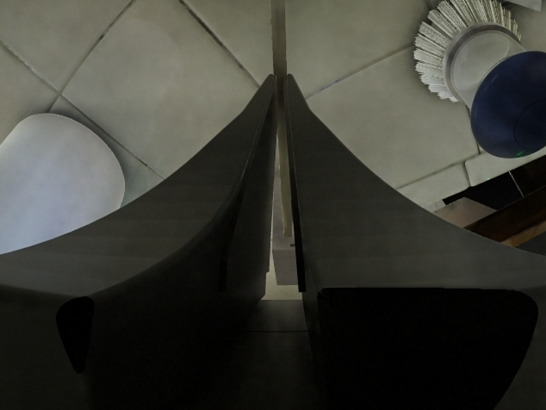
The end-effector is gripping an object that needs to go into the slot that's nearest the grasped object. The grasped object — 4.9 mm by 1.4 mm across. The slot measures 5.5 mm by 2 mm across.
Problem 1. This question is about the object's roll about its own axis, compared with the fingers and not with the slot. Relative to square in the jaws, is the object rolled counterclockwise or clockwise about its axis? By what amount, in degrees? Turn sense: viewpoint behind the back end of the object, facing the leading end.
Hard to tell from this view: probably between 22° clockwise and 14° counterclockwise. I'd look again from closer, or from another side.
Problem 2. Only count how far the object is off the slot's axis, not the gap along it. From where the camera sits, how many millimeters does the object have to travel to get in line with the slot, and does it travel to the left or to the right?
3.6 mm, to the right
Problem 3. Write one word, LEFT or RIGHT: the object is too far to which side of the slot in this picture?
LEFT
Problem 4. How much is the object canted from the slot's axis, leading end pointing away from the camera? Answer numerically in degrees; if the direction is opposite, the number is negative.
+1
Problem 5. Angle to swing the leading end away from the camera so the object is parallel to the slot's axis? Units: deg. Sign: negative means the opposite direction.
-1
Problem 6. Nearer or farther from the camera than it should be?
farther
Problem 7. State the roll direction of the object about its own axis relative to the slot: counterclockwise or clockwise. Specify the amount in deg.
Unclear from this view: somewhere between 17° clockwise and 19° counterclockwise. I'd look again from closer, or from another side.
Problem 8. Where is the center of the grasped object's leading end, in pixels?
[288, 236]
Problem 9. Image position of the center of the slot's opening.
[294, 245]
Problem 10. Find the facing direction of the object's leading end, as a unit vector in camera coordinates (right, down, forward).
[0.01, 0.62, 0.78]
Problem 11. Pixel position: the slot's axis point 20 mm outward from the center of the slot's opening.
[293, 226]
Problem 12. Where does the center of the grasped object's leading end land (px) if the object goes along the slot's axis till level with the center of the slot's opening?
[288, 242]
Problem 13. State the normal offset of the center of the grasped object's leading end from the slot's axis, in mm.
4.2
